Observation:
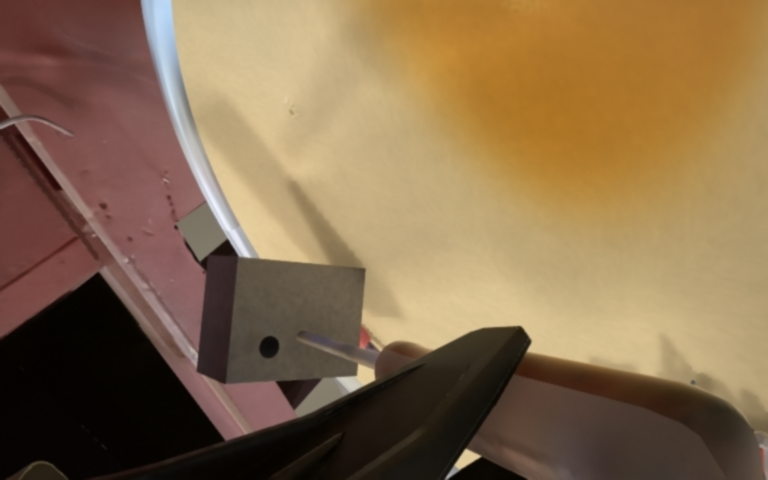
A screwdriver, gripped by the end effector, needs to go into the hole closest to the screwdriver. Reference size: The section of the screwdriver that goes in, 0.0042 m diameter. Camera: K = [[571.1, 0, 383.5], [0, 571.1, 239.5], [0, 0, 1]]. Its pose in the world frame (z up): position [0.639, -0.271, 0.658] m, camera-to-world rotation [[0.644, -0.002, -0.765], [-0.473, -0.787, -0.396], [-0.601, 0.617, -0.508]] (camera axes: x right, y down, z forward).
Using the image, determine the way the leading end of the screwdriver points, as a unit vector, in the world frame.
[-0.97, -0.17, -0.15]
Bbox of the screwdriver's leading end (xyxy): [296, 330, 306, 341]
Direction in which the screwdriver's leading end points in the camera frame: [-0.45, 0.04, 0.89]
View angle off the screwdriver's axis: 20°
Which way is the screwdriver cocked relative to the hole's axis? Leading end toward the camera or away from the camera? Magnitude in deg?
Away, 13°
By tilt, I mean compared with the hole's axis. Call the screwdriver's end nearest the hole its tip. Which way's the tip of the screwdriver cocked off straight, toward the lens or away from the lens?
Away
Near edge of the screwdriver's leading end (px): (296, 334)
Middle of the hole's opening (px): (269, 347)
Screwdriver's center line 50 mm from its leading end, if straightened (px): (389, 357)
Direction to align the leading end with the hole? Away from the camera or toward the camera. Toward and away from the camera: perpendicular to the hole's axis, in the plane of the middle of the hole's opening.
Toward
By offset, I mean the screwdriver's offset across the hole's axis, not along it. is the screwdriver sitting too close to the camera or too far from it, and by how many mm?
too far from the camera, 3.2 mm
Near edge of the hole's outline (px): (259, 344)
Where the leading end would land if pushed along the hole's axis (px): (281, 331)
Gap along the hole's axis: 14.8 mm
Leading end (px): (301, 336)
